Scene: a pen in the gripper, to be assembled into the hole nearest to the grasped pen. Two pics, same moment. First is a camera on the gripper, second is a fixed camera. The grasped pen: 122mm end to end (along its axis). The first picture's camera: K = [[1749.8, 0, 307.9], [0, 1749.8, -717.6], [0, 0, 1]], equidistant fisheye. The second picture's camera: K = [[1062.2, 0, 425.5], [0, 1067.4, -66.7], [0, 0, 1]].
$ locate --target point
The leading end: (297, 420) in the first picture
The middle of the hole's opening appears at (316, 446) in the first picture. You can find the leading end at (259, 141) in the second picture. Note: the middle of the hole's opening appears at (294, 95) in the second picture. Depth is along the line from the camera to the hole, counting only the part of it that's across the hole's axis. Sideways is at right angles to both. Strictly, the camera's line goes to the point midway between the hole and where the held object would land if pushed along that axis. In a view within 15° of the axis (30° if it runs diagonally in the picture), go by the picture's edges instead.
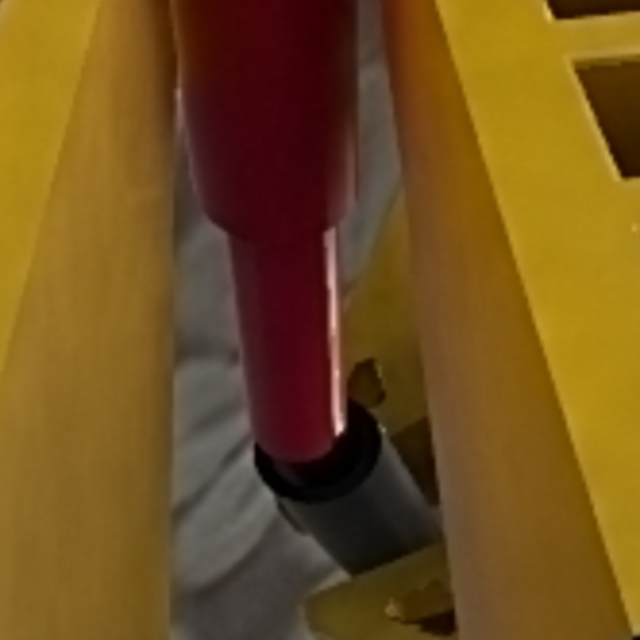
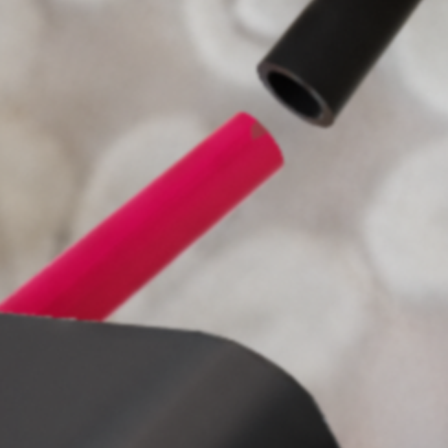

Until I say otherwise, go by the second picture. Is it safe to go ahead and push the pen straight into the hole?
No. Tilt the pen's back end 12° to the right and 4° further from the camera, pivoting on its leading end. Then push it straight in.

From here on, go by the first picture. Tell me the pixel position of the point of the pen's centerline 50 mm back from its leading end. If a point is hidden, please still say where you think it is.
(265, 35)

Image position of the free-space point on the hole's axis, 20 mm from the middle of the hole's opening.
(252, 356)

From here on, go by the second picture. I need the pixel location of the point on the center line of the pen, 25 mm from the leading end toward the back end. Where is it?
(57, 308)

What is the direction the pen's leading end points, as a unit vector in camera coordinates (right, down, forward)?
[0.66, -0.50, 0.56]

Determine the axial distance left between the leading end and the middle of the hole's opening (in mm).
6.3 mm

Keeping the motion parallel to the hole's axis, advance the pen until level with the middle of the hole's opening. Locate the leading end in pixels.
(294, 95)

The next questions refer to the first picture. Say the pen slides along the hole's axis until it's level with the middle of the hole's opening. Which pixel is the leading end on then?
(316, 446)

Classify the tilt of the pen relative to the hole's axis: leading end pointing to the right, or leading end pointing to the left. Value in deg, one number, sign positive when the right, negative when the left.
-13

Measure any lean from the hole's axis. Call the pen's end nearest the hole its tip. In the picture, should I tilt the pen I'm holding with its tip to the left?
No
